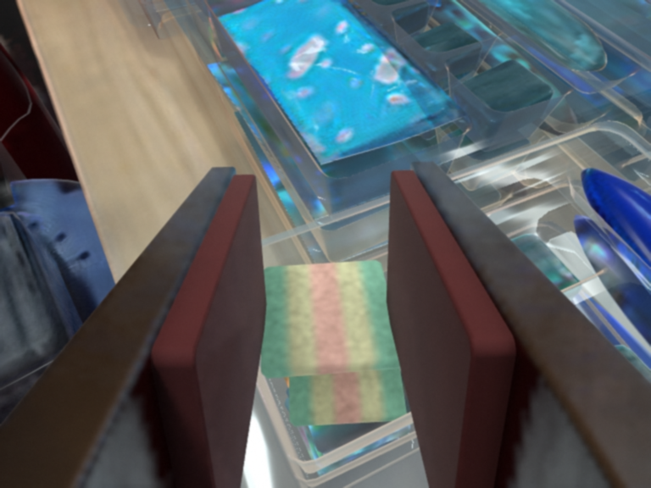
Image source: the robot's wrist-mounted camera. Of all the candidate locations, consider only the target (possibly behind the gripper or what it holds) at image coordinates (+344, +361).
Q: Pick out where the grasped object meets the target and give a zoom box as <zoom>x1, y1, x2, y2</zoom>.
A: <zoom>160, 160, 460, 460</zoom>
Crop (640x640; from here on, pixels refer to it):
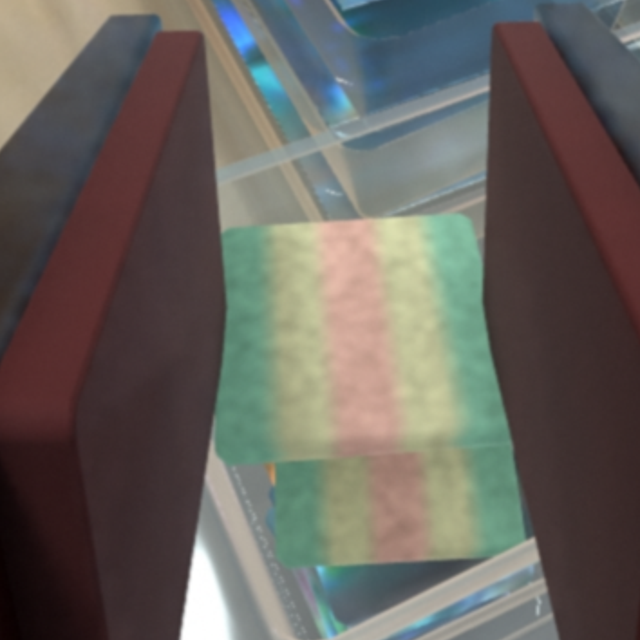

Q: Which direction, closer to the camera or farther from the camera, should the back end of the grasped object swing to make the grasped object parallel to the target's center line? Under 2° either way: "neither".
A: Closer

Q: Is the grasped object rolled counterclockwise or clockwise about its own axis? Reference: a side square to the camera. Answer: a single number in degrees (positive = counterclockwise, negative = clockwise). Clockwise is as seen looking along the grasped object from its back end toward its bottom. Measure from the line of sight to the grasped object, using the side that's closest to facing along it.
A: 4

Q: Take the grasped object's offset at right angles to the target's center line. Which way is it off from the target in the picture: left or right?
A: Left

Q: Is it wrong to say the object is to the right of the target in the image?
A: Yes

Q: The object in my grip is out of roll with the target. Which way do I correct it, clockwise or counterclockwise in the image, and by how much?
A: Clockwise, by 2°.

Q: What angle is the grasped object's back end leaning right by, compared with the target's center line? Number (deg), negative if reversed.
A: 0

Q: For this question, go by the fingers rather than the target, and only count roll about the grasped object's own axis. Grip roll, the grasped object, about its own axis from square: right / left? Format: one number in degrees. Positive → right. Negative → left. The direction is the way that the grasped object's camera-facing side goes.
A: 3

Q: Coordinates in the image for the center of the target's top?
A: (392, 429)

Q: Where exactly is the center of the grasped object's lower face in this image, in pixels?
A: (356, 340)

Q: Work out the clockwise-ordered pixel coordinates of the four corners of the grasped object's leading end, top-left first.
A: (220, 249), (468, 233), (519, 448), (217, 471)

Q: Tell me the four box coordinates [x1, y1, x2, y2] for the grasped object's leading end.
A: [217, 233, 519, 471]

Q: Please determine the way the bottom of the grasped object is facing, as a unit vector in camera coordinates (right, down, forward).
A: [0.01, 0.76, 0.65]

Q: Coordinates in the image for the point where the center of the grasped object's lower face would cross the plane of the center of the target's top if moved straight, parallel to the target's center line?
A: (357, 427)

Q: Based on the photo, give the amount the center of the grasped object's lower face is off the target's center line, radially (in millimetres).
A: 3.1
